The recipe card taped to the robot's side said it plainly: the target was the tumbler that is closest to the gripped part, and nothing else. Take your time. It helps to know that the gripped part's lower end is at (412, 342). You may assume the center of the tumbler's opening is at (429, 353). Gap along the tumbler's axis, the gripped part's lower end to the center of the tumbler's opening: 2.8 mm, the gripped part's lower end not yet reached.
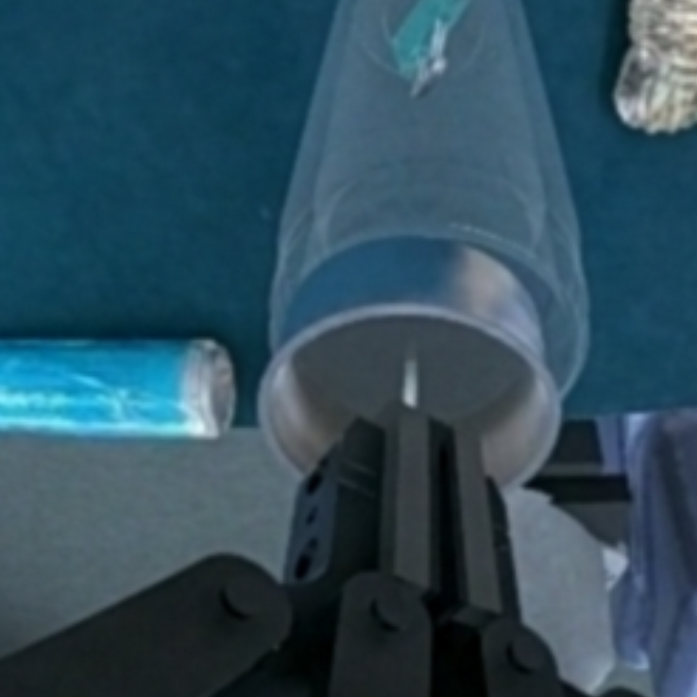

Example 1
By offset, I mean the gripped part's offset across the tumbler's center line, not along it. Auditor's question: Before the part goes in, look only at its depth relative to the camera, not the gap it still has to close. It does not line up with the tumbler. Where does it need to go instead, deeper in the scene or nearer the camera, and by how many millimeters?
Deeper in the scene, 5.3 mm

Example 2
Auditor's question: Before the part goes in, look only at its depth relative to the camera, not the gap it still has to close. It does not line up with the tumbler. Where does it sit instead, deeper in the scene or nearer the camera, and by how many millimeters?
Nearer the camera, 5.3 mm

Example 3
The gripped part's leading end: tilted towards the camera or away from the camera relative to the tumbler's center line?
Away

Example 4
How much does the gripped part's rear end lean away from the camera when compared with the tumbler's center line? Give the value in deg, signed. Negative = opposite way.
-3
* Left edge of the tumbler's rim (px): (287, 349)
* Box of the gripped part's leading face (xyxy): [284, 235, 539, 431]
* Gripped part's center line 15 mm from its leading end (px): (409, 397)
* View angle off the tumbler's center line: 43°
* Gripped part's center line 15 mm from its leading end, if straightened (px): (410, 400)
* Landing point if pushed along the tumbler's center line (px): (412, 332)
